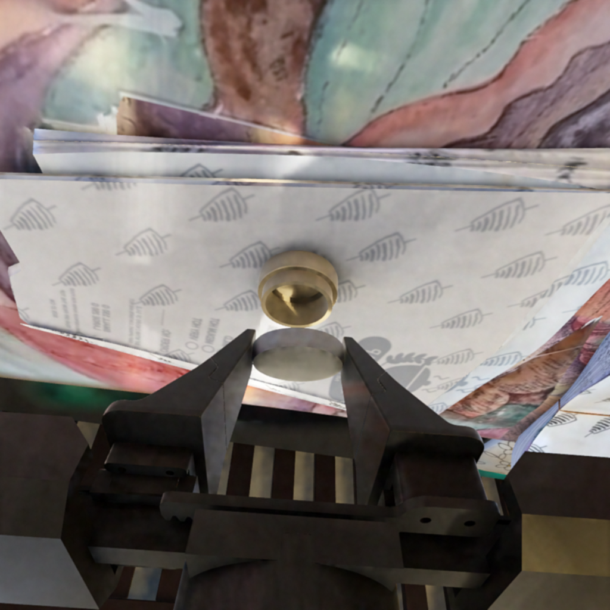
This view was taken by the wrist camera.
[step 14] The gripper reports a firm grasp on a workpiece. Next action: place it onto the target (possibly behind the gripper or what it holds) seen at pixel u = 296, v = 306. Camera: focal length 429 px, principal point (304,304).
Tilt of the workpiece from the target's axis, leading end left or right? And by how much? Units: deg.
1° left
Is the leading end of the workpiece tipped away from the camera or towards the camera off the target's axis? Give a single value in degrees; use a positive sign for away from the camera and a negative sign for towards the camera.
-10
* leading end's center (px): (298,348)
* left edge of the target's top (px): (260,304)
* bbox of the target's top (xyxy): [260, 281, 332, 328]
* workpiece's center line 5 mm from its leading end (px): (298,358)
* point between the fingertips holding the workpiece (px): (302,338)
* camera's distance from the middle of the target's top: 20.2 cm
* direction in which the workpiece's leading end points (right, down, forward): [0.03, -0.86, 0.51]
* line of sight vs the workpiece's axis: 65°
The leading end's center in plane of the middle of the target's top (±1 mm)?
no
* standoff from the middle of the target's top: 23.8 mm
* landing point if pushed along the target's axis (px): (300,306)
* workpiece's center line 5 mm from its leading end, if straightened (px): (297,357)
